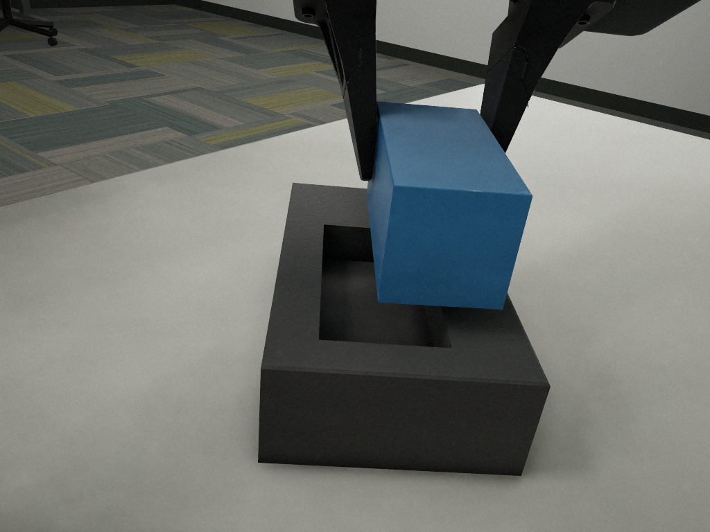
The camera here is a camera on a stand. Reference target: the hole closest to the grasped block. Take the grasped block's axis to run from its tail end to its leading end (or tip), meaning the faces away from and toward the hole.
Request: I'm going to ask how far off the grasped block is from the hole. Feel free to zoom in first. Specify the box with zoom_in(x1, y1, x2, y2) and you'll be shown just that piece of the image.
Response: zoom_in(190, 0, 600, 410)
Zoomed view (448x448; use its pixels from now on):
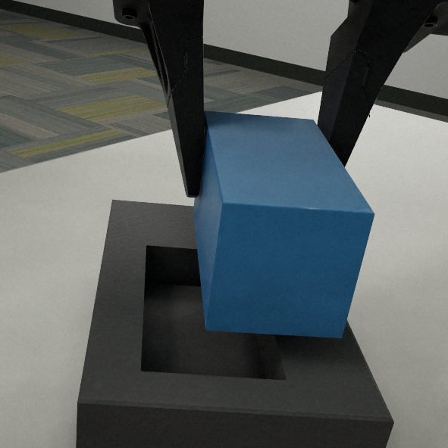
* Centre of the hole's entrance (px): [205, 302]
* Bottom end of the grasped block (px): [256, 266]
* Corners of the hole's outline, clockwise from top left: [146, 245], [252, 253], [286, 380], [140, 371]
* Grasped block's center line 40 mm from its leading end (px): [276, 153]
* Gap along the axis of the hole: 11.0 mm
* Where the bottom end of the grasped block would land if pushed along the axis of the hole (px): [251, 294]
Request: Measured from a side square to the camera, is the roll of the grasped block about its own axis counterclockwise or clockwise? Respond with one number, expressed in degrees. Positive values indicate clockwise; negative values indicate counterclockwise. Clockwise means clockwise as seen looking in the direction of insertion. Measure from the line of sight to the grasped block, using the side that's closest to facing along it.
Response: -12
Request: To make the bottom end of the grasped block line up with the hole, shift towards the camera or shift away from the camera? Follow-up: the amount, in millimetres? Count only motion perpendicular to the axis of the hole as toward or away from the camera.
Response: Towards, 10.4 mm
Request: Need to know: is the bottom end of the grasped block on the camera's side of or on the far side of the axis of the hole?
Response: Far side
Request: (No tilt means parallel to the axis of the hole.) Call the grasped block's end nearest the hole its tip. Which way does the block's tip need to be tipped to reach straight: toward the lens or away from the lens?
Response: Toward the lens, by 2°.
